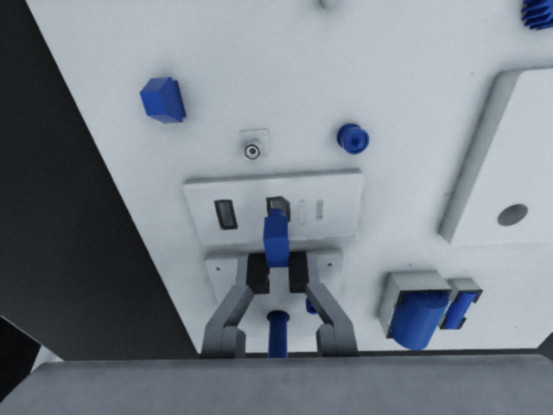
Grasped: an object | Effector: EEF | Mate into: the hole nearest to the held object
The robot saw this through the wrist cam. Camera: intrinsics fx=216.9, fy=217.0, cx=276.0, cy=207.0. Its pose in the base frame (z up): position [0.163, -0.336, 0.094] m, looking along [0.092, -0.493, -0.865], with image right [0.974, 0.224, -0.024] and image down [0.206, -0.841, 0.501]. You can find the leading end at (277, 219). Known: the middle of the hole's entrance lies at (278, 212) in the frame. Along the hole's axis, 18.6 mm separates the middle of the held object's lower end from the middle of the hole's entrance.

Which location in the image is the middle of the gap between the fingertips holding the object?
(278, 253)
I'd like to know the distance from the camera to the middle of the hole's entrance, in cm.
14.9 cm
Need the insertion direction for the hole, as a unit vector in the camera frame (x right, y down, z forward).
[0.02, -0.50, 0.87]
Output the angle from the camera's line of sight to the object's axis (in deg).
39
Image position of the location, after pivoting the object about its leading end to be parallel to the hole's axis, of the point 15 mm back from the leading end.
(277, 235)
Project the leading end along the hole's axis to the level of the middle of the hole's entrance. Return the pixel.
(278, 204)
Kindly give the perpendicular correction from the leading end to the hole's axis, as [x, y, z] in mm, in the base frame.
[1.8, -5.9, 0.0]
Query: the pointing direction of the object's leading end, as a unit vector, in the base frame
[-0.03, 0.09, -1.00]
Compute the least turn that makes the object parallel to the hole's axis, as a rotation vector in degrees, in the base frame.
[-5, -2, 0]
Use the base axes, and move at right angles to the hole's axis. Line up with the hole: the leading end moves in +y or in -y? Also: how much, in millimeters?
5.9 mm -y
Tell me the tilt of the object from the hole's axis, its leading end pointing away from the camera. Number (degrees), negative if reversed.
-6
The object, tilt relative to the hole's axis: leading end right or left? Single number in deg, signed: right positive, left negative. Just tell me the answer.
-1
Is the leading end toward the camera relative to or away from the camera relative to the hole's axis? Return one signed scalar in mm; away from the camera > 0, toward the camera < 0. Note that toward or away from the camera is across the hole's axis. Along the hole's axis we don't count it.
-6.1
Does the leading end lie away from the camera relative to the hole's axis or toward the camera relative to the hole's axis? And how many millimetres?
6.1 mm toward
